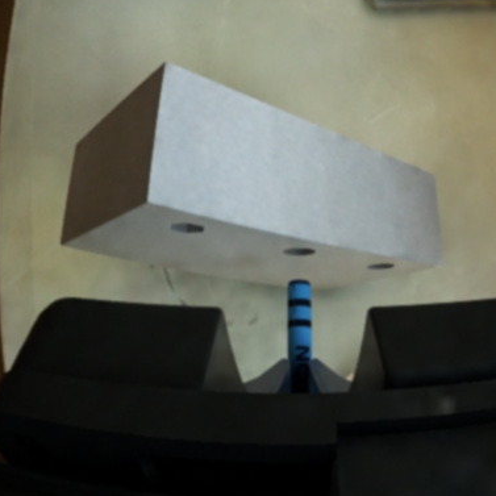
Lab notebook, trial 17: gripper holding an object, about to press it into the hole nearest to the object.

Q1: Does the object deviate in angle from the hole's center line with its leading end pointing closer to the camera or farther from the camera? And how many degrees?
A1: 9 degrees farther

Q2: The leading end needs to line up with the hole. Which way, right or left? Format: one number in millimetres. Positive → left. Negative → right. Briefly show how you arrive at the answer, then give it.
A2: Leading end at (299, 282), hole at (299, 251)
Gap along the axis ≈ 10.8 mm
Pushed straight in, it lands at (298, 251)
Its miss has a component of 0.3 px left
Scale that way ≈ 2.9 px/mm
Offset = 0.3 / 2.9 = 0.1 mm
So: -0.1

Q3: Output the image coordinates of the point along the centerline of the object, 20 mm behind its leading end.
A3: (299, 339)

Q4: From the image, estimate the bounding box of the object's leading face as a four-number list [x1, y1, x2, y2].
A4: [288, 278, 310, 285]

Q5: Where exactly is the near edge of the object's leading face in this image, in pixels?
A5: (299, 278)

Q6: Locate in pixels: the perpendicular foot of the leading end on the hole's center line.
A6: (299, 282)

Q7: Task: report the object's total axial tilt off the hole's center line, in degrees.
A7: 9
